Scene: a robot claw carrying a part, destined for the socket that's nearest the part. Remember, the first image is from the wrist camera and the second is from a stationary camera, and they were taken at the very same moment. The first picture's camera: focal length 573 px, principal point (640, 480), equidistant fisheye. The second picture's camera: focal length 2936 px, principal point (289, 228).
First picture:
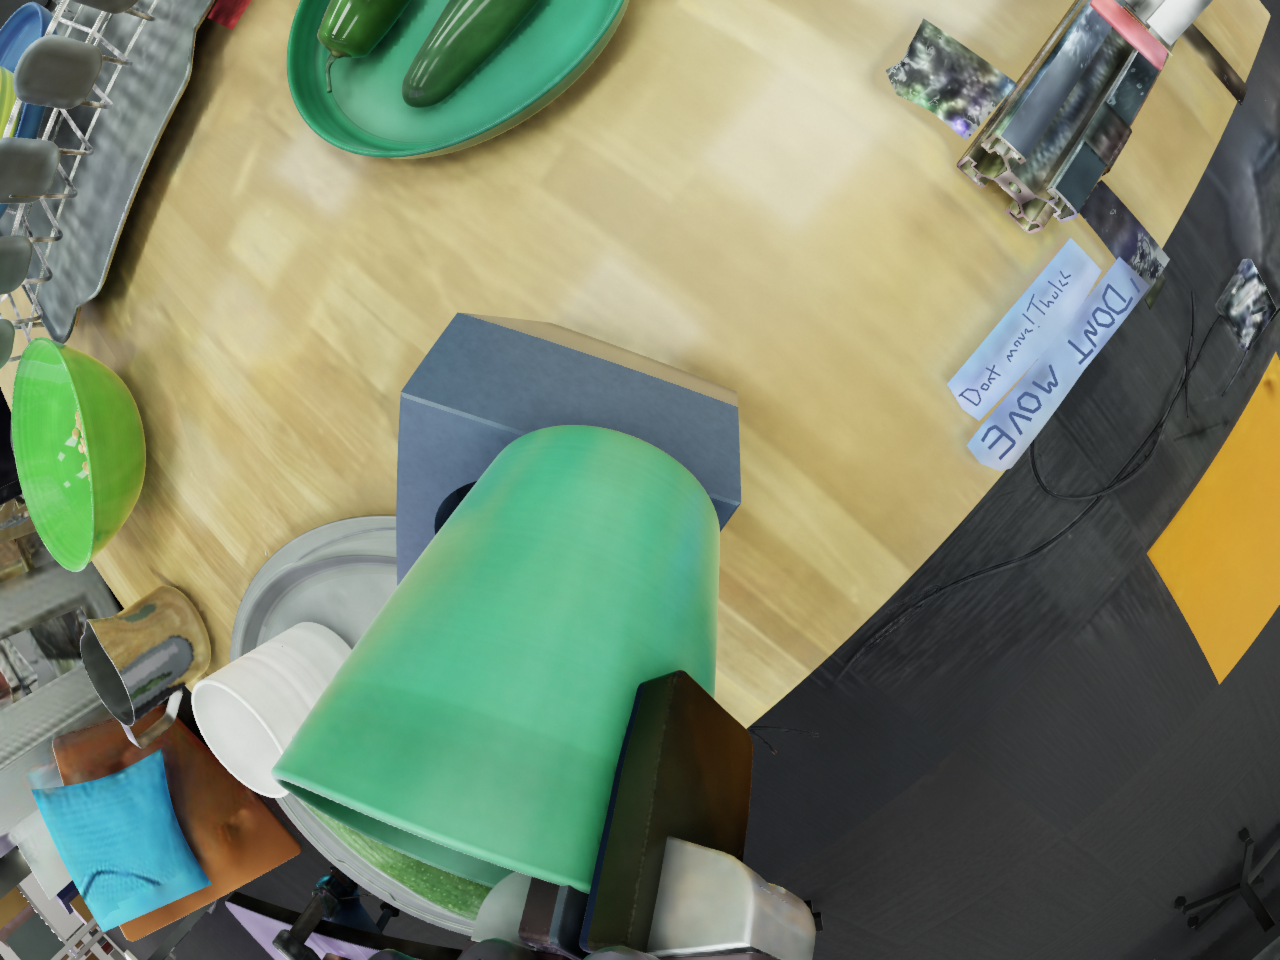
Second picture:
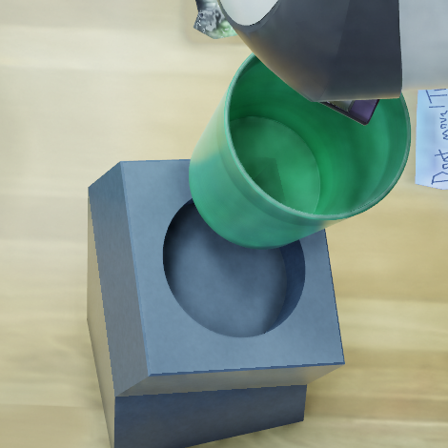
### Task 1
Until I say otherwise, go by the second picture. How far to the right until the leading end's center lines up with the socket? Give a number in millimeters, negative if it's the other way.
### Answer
-6.4

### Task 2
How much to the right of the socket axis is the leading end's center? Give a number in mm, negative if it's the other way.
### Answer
6.4

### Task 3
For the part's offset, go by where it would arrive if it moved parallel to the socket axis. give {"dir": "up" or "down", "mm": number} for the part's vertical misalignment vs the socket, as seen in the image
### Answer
{"dir": "up", "mm": 32.9}

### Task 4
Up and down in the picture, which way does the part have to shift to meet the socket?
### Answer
Down

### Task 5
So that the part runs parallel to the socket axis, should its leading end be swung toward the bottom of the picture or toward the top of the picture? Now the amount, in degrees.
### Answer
down, 1.6°

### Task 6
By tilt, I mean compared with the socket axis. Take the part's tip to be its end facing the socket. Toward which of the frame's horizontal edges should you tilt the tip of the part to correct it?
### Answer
Toward the bottom edge

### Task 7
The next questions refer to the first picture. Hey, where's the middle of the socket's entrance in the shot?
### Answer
(536, 555)

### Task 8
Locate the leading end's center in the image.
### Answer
(601, 517)

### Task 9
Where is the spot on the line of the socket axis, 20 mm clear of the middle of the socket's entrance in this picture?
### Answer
(520, 613)

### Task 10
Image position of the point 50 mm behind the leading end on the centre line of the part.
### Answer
(534, 704)

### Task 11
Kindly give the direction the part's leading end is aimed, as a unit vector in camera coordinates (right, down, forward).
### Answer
[0.21, -0.67, 0.71]

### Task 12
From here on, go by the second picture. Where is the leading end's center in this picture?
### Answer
(255, 181)

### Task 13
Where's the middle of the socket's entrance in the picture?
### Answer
(234, 262)

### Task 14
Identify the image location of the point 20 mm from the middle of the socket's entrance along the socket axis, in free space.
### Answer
(253, 249)

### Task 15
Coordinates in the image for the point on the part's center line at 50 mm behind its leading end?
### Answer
(292, 148)

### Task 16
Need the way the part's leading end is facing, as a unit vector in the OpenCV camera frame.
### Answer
[-0.29, 0.24, 0.93]

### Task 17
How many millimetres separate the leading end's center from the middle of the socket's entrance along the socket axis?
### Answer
6.4 mm

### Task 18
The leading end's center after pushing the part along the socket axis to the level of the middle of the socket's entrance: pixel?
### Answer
(249, 185)

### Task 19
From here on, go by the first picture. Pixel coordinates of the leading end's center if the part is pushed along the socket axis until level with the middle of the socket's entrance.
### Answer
(605, 497)

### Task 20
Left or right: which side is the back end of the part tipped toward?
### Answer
Left

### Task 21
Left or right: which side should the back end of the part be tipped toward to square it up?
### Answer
Right
